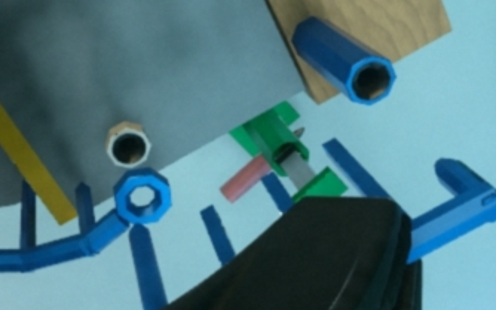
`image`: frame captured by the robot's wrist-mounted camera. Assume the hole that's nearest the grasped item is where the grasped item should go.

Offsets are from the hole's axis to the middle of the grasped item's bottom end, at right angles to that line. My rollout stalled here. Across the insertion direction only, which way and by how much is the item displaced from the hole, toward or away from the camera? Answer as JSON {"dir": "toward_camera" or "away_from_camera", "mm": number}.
{"dir": "away_from_camera", "mm": 4}

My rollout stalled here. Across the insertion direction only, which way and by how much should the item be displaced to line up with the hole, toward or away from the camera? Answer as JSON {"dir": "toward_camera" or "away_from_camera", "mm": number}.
{"dir": "toward_camera", "mm": 4}

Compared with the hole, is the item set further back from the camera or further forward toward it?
Further back

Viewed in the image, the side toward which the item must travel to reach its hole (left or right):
Right
